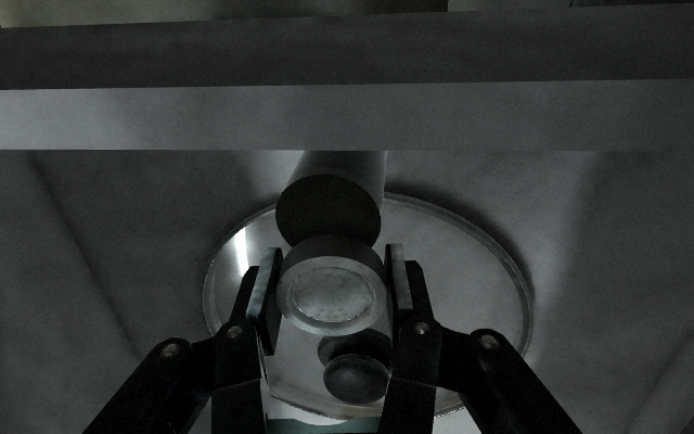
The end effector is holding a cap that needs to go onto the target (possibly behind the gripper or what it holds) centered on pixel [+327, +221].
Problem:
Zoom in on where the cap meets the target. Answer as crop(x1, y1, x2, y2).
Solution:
crop(230, 150, 460, 380)
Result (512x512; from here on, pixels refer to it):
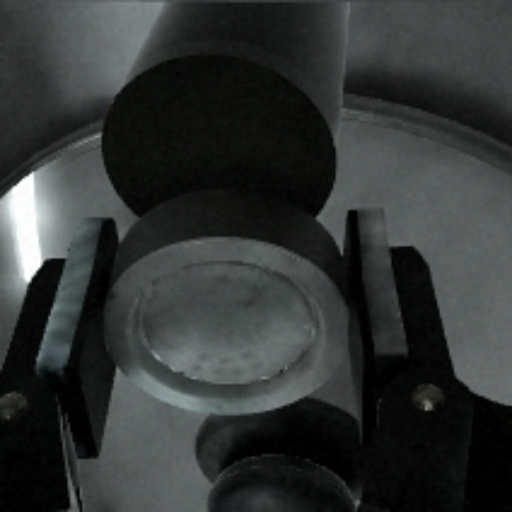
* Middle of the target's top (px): (217, 160)
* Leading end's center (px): (229, 280)
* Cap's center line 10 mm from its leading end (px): (227, 322)
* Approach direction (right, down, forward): [0.11, -0.55, 0.83]
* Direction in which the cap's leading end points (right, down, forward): [0.01, -0.57, 0.82]
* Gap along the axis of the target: 7.9 mm
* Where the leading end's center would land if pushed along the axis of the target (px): (235, 251)
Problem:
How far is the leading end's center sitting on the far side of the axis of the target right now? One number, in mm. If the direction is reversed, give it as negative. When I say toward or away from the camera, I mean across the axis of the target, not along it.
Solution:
19.0
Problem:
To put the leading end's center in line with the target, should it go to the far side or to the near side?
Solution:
Near side
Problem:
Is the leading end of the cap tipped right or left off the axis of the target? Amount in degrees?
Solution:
Left, 6°
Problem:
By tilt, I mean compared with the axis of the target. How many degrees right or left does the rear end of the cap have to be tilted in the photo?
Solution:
6° left.
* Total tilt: 6°
